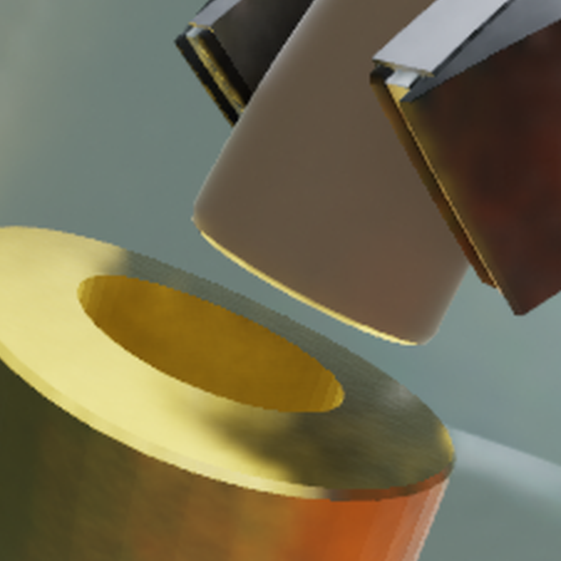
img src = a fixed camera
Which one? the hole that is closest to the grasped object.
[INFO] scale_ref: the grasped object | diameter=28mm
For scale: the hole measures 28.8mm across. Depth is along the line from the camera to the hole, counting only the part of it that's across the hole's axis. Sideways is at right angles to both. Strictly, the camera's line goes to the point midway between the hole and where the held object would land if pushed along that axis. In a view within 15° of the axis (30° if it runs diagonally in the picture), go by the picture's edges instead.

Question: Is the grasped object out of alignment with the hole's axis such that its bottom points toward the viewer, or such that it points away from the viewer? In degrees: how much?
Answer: 3° toward
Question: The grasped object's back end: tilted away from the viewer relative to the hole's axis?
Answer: yes
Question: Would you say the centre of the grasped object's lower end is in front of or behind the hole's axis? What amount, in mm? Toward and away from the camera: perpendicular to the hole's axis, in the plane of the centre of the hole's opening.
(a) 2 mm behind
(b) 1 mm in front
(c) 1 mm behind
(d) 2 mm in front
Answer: a
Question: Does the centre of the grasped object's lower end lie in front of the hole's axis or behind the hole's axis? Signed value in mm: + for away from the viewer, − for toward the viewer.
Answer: 2
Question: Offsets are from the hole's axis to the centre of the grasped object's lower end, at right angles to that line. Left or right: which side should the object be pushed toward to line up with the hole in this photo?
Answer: left
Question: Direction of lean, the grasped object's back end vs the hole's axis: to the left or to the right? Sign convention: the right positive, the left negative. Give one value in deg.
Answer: 4
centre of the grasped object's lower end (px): x=306, y=287
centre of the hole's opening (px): x=211, y=339
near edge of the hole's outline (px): x=186, y=384
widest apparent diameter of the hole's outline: 288 px
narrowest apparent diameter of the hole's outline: 84 px
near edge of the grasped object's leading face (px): x=309, y=308
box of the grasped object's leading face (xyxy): [186, 222, 425, 352]
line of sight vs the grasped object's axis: 85°
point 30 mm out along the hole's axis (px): x=335, y=56
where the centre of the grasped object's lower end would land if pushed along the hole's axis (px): x=278, y=361
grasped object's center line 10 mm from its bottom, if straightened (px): x=344, y=196
